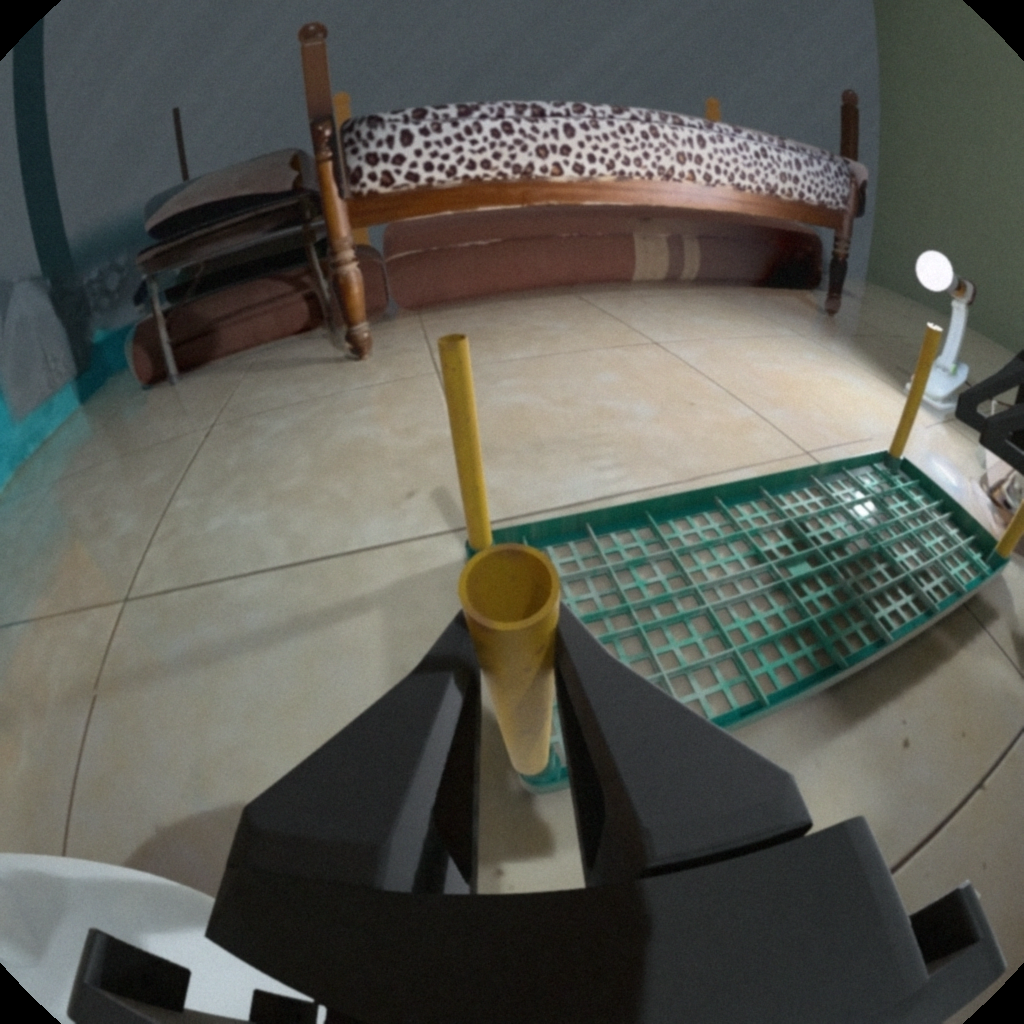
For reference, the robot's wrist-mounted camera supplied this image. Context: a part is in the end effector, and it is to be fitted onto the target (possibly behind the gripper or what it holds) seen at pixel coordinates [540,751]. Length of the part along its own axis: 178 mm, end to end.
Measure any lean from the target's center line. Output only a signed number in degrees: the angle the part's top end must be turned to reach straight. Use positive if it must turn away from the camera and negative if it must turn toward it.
10.3
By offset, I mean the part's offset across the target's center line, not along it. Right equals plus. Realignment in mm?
5.8 mm
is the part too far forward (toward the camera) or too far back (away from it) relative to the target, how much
too far forward, 5.3 mm
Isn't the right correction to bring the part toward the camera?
No
